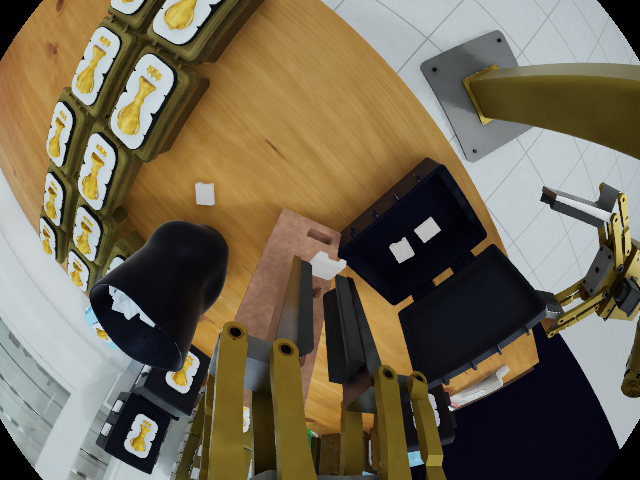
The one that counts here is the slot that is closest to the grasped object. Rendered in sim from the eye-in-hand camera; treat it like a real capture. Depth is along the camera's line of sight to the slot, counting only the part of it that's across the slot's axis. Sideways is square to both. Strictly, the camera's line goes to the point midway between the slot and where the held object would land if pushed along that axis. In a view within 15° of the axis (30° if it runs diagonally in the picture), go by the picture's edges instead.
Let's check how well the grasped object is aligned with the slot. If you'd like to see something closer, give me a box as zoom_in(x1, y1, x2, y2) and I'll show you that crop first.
zoom_in(280, 220, 380, 320)
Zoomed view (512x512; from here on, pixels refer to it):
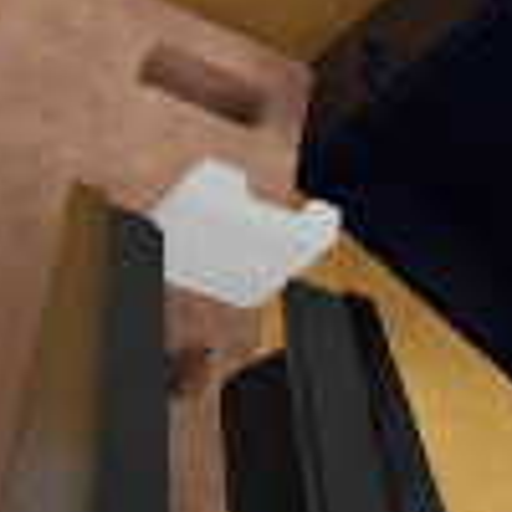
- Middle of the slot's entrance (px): (132, 346)
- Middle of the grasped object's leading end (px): (194, 268)
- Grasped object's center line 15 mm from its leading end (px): (240, 225)
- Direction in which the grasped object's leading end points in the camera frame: [-0.37, 0.45, 0.81]
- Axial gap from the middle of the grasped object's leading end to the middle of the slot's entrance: 23.3 mm
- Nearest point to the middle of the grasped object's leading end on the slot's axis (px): (193, 269)
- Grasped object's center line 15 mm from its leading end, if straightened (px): (241, 209)
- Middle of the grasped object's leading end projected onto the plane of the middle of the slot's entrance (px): (134, 346)
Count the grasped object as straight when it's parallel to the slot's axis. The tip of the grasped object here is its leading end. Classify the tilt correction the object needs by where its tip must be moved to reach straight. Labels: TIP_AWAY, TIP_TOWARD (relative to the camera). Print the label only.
TIP_TOWARD
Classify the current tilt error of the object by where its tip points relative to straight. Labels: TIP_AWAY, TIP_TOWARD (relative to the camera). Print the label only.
TIP_AWAY
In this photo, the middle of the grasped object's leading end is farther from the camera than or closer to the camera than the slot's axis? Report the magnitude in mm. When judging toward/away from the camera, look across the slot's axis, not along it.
0.2 mm farther
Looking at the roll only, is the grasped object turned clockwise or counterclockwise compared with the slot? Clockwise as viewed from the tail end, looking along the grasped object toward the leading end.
Counterclockwise
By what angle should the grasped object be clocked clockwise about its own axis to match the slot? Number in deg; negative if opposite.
4
